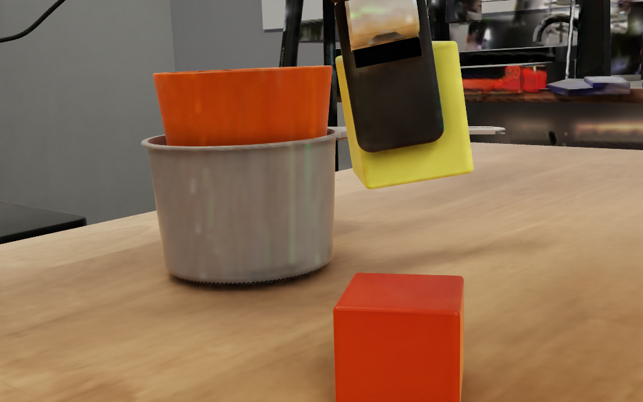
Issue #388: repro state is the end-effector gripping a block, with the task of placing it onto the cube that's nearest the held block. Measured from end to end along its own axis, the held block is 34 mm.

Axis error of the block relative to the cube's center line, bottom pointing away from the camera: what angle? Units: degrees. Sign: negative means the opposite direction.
3
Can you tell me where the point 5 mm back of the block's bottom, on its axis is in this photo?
x=407, y=156
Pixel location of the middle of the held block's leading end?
x=410, y=173
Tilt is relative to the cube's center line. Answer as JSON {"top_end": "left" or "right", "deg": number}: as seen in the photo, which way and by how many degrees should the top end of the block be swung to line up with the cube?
{"top_end": "right", "deg": 7}
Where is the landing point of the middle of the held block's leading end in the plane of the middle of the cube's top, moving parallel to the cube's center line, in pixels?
x=412, y=281
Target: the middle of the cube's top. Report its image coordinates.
x=401, y=289
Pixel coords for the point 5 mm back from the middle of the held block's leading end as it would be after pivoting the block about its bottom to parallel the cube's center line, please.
x=409, y=155
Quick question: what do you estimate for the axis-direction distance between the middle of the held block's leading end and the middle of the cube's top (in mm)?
30.8
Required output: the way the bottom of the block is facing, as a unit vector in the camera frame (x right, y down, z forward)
[0.16, 0.96, 0.21]
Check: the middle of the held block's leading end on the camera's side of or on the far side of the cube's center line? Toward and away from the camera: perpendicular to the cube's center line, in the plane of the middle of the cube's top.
Far side
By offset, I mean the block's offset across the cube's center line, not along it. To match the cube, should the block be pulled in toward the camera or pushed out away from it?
Pulled in
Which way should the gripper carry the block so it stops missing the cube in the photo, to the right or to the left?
It should carry it to the left.
